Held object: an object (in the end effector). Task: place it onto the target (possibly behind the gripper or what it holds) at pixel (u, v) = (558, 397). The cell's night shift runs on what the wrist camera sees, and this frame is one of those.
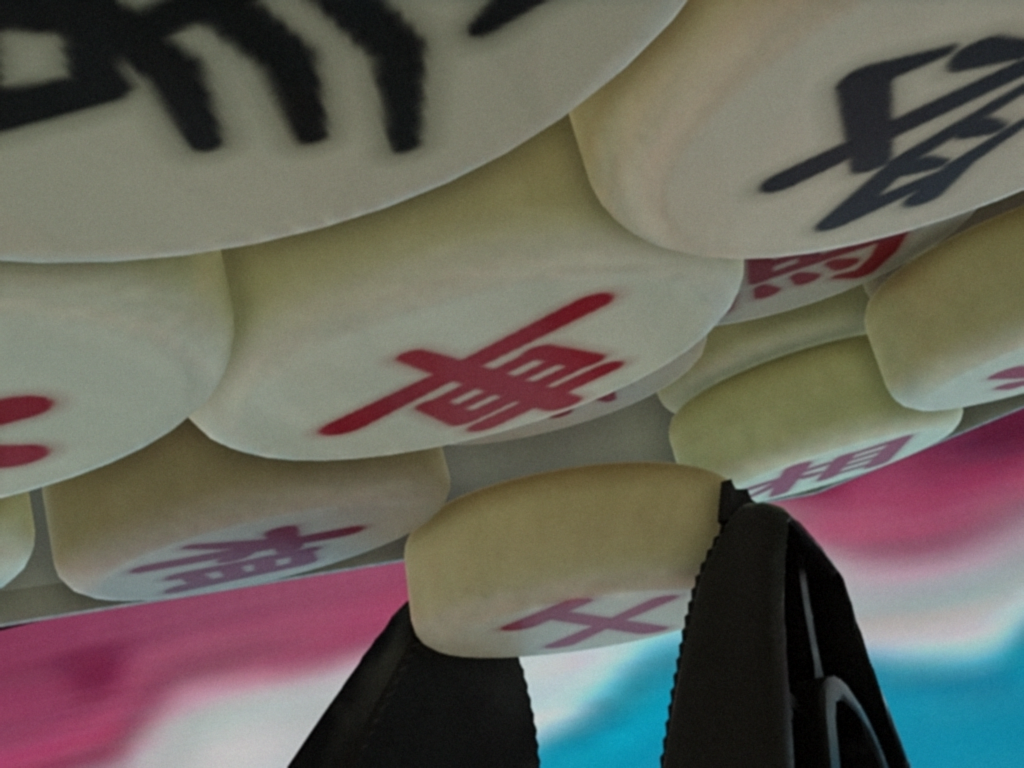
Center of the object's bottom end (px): x=570, y=510
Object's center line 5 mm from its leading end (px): x=580, y=572
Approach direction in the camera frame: [-0.26, -0.93, 0.26]
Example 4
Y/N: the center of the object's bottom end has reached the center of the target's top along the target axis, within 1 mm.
No
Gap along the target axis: 10 mm
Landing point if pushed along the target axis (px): x=537, y=394
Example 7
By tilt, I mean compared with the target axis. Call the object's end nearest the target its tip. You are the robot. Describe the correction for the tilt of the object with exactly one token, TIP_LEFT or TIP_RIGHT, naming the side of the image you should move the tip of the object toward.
TIP_LEFT
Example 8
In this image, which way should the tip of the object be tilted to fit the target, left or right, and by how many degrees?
Left, 6 degrees
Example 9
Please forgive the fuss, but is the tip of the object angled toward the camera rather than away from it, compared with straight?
No
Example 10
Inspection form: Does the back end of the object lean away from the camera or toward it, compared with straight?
The back end leans 6° toward the camera.
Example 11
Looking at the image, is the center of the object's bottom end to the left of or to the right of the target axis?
Left
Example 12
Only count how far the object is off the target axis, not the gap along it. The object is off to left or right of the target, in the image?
Left
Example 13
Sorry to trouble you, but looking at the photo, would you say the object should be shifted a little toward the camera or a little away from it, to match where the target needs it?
away
